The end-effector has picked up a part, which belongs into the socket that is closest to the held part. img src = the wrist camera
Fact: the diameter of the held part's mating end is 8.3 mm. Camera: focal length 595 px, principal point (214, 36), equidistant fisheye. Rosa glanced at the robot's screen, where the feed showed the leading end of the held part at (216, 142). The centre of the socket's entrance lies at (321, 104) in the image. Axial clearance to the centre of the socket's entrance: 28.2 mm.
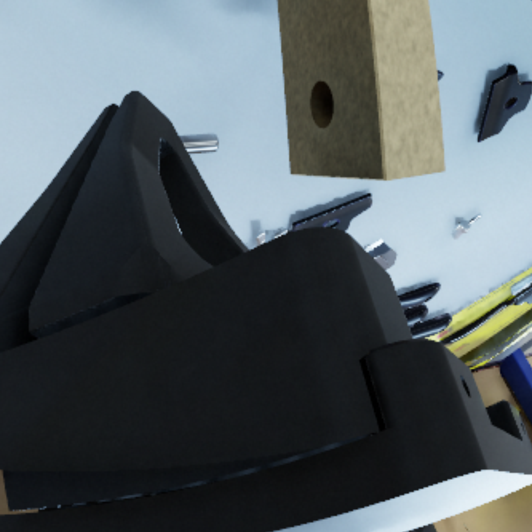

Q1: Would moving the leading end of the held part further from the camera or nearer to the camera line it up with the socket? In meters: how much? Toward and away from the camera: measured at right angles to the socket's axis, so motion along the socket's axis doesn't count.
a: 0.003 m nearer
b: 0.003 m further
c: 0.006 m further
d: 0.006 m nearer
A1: d

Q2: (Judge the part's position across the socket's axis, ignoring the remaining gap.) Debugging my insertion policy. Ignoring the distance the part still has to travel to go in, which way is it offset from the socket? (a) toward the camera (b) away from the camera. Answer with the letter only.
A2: b
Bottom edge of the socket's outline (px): (323, 128)
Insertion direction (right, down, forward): [0.95, 0.00, 0.32]
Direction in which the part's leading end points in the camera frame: [0.96, -0.02, 0.27]
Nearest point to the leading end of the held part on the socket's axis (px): (222, 110)
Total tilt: 3°
